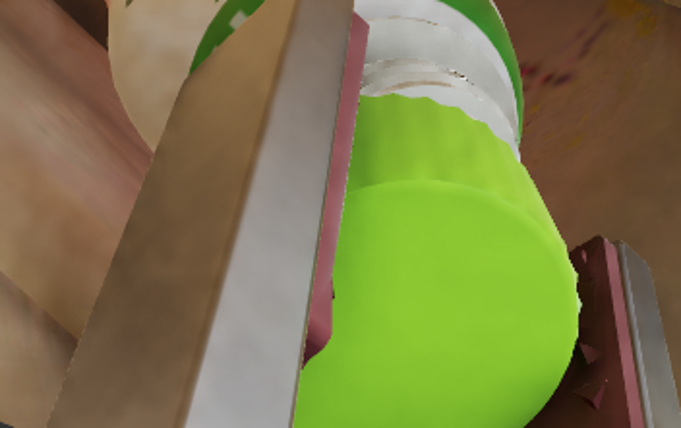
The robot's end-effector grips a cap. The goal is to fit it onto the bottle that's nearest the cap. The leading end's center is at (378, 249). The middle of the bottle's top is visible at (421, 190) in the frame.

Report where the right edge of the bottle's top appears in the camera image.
(523, 182)

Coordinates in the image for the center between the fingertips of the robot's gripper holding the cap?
(427, 182)

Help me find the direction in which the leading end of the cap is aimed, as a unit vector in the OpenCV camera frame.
[-0.12, -0.51, 0.85]

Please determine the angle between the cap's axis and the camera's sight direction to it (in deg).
29.8

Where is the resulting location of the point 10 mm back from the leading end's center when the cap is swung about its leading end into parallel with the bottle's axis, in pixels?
(405, 290)

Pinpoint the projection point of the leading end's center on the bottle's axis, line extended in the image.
(485, 264)

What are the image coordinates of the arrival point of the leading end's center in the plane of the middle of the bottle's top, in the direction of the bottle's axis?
(330, 175)

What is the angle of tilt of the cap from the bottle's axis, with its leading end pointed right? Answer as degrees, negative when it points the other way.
5.6

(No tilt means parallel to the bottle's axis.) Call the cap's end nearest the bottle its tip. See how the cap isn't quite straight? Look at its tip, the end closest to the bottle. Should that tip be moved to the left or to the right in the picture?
Left

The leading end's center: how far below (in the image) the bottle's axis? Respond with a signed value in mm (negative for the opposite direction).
-2.5

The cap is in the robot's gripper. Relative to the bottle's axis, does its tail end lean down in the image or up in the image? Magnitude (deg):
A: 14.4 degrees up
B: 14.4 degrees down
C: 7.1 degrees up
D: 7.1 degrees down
D

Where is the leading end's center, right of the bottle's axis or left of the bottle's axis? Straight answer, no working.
left

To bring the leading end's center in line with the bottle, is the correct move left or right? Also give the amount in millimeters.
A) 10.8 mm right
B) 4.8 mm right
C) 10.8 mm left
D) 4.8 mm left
A

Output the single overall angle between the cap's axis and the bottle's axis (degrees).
9.1
